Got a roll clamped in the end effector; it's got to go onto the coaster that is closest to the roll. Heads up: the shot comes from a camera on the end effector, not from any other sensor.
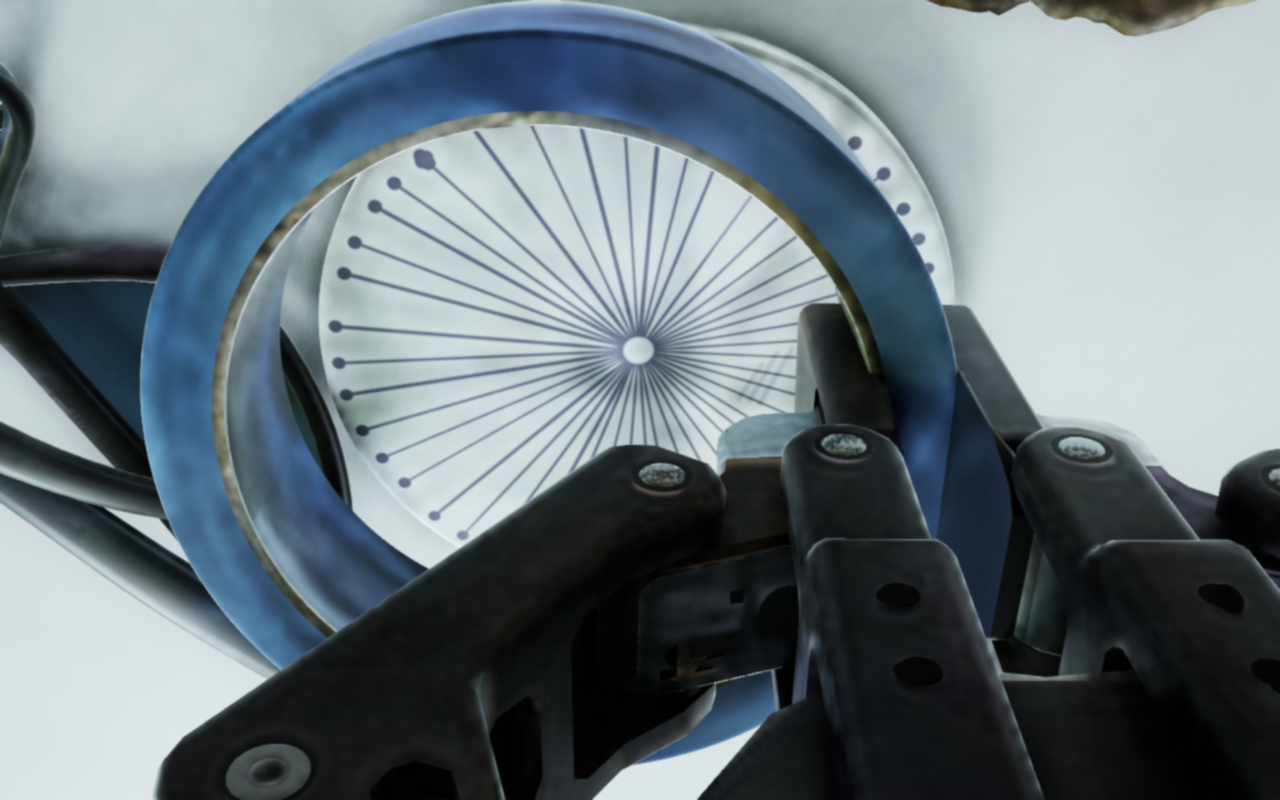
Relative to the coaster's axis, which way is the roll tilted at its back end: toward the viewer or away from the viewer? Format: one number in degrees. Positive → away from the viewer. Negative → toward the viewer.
-8
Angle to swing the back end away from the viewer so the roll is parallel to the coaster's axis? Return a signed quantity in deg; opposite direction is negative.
+8
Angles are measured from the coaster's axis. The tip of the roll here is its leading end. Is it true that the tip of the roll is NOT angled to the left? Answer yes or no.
yes
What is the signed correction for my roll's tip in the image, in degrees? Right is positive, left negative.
-2°
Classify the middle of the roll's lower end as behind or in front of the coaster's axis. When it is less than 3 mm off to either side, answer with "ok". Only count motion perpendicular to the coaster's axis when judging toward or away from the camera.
in front
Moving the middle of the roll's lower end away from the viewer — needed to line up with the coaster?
yes
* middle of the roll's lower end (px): [563, 366]
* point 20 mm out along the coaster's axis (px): [645, 414]
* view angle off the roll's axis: 23°
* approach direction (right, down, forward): [-0.04, -0.52, 0.85]
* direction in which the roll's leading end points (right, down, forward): [-0.01, -0.40, 0.91]
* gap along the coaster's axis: 33 mm
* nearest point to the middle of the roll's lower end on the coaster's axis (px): [650, 461]
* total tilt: 8°
